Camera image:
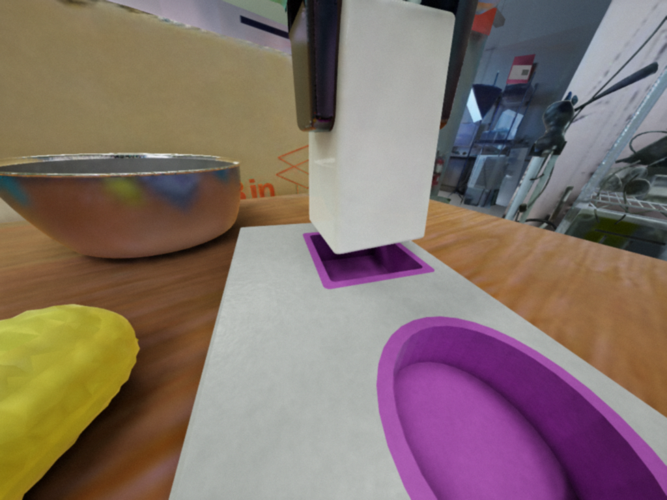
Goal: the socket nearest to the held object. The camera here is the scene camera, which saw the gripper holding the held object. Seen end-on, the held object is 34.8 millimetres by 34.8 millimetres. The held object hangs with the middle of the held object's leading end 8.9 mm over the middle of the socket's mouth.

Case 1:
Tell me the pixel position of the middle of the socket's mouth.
(360, 249)

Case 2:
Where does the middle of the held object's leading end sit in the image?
(360, 228)

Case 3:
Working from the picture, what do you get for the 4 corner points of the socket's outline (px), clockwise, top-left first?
(309, 235), (377, 229), (424, 267), (331, 282)

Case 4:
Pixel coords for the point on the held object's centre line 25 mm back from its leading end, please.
(364, 161)

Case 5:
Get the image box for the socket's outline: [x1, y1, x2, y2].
[309, 229, 424, 282]

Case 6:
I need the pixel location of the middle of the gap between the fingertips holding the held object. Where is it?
(369, 130)

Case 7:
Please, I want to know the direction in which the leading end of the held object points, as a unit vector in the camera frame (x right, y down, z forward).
[0.01, 0.87, 0.49]

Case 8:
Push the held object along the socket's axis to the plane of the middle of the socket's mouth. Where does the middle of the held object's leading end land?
(357, 247)

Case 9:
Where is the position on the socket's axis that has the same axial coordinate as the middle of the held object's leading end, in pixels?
(362, 230)

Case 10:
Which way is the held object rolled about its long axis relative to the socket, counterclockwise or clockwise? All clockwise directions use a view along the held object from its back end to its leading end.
counterclockwise

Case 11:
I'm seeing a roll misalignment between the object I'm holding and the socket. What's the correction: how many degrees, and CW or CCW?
3° CW

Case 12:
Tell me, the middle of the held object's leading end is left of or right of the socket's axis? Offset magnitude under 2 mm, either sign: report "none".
none

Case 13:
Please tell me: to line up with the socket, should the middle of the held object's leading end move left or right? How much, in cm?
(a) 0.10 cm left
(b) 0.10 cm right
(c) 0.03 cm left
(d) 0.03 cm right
b

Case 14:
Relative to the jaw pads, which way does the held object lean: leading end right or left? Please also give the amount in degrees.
0 deg

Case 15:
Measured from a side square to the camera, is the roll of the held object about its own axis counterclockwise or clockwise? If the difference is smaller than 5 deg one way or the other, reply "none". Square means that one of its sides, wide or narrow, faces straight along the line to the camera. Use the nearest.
counterclockwise

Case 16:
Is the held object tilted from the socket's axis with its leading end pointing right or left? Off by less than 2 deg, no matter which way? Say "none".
right

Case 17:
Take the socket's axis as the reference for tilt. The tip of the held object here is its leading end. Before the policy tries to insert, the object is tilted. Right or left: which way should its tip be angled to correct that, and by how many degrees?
Left, 4 degrees
